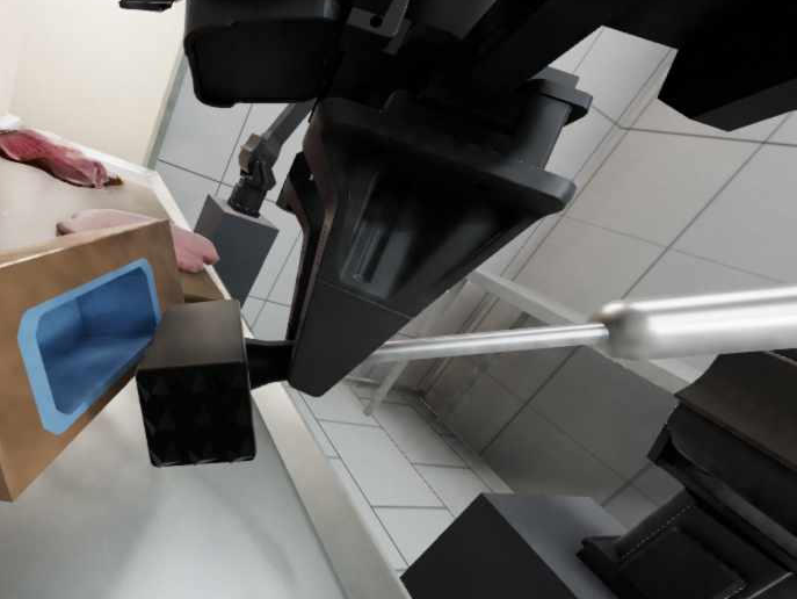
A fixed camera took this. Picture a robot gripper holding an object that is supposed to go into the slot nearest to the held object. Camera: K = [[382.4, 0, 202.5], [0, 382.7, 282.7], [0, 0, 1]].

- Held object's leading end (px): [159, 371]
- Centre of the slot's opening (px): [110, 328]
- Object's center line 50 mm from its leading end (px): [307, 358]
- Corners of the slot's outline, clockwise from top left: [30, 319], [144, 264], [158, 333], [60, 424]
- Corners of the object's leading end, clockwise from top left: [166, 304], [176, 369], [148, 471], [131, 373]
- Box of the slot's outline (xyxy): [30, 264, 158, 424]
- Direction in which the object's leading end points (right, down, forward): [-0.99, 0.11, 0.08]
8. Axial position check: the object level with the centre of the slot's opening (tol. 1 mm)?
No
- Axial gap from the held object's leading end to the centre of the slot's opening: 16.8 mm
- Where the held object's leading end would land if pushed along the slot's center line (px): [117, 371]
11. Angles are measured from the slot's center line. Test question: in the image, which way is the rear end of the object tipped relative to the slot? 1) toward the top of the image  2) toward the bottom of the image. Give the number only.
1
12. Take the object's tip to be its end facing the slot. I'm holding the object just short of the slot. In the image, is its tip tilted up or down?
Down
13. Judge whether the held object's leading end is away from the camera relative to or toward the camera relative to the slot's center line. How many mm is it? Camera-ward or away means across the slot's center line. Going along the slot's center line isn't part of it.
Away, 4.3 mm
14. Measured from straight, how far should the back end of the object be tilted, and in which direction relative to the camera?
15°, toward the camera
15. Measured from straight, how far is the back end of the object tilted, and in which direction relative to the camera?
15°, away from the camera
